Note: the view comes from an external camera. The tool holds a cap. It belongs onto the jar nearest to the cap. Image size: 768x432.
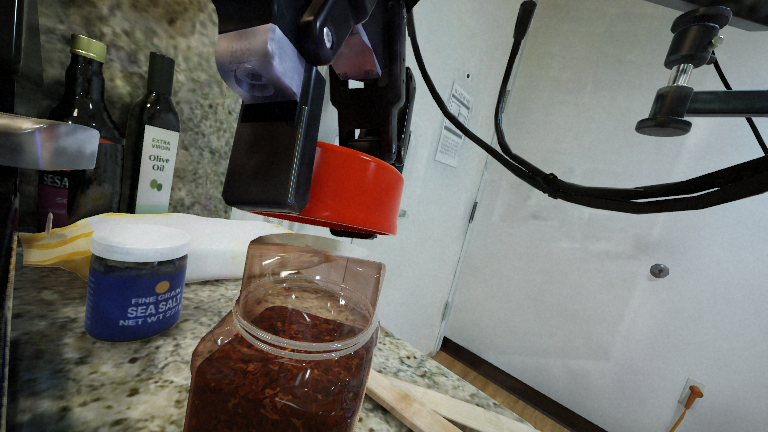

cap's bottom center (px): (319, 225)
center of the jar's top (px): (321, 252)
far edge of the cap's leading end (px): (320, 228)
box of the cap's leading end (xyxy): [235, 208, 395, 238]
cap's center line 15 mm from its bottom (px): (327, 184)
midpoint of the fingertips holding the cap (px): (318, 237)
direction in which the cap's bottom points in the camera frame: [-0.16, 0.98, -0.12]
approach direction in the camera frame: [-0.22, 0.96, 0.14]
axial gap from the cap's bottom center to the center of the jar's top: 11 mm
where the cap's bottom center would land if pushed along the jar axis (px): (314, 253)
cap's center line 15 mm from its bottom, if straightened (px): (328, 184)
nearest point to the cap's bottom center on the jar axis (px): (326, 224)
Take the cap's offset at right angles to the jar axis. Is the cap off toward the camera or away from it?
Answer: toward
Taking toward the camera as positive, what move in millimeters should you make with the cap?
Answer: -2 mm
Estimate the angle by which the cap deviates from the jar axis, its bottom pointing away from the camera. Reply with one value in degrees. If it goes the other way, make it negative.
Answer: -15
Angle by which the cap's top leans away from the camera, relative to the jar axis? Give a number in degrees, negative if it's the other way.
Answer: 15
